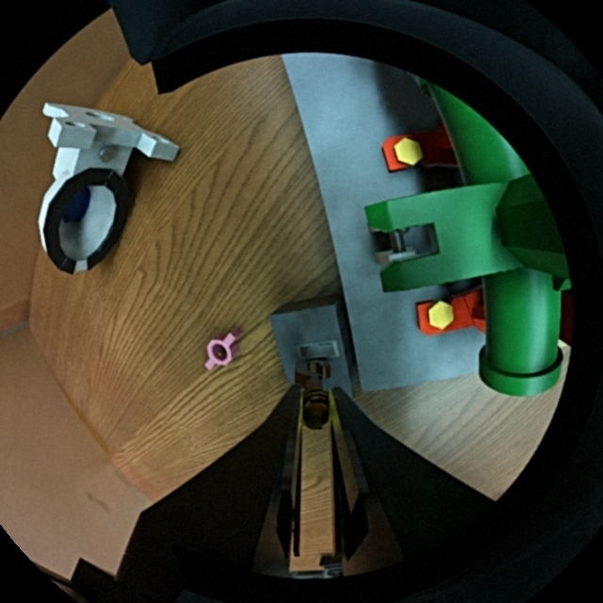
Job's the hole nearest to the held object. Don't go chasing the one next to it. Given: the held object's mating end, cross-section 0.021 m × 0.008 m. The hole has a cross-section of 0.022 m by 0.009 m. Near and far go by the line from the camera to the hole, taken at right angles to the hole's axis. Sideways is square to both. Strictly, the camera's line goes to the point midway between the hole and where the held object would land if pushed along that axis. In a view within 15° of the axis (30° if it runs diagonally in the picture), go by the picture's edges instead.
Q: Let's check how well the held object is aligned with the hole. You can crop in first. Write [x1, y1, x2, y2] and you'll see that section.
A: [240, 330, 380, 470]
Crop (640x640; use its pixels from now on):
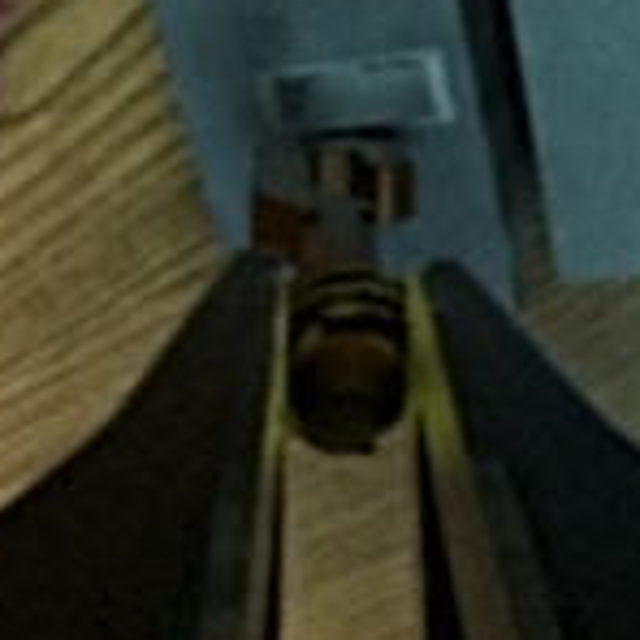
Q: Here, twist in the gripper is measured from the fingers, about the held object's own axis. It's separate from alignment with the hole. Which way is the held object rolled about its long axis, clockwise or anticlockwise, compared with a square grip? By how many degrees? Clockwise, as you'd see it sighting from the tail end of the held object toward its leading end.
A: 0°
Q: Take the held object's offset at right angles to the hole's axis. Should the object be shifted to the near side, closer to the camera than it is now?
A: Yes
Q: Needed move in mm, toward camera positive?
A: 10 mm
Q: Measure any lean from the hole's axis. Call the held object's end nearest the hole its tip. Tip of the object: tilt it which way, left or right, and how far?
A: 7° to the right
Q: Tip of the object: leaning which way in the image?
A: Left
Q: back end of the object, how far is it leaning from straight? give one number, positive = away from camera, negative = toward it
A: -16°
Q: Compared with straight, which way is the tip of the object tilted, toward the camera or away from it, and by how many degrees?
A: Away from the camera, 16°
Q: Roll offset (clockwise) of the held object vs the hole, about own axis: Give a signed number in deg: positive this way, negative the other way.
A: 11
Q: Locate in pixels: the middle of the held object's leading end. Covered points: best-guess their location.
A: (333, 165)
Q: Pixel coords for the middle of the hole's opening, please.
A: (353, 97)
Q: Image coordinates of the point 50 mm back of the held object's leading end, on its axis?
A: (342, 300)
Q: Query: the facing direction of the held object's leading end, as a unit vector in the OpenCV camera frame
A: [0.03, -0.03, 1.00]
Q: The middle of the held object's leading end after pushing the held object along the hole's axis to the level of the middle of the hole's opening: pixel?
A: (337, 157)
